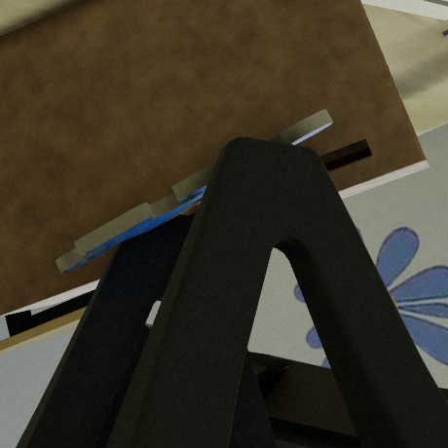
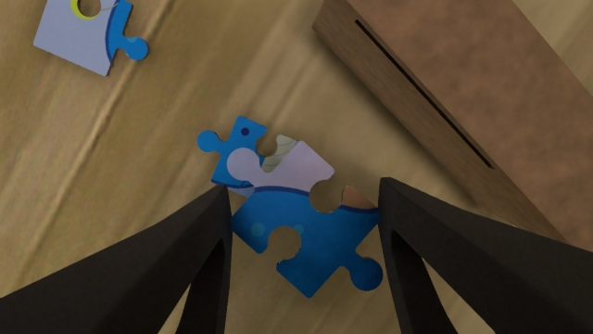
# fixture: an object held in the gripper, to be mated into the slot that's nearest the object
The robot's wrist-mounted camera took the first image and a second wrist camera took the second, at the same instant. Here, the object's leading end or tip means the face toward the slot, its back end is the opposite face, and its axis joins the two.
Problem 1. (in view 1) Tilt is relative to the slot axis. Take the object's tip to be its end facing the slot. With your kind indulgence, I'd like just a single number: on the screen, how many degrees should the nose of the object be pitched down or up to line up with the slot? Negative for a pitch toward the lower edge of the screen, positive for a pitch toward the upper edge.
-6°
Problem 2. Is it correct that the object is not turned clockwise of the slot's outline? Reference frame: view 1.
Yes
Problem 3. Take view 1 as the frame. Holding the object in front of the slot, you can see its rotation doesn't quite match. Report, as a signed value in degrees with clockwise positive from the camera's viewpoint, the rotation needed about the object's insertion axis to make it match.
+8 degrees
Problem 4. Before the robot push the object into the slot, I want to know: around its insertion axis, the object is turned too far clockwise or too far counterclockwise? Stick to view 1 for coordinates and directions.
Too far counterclockwise
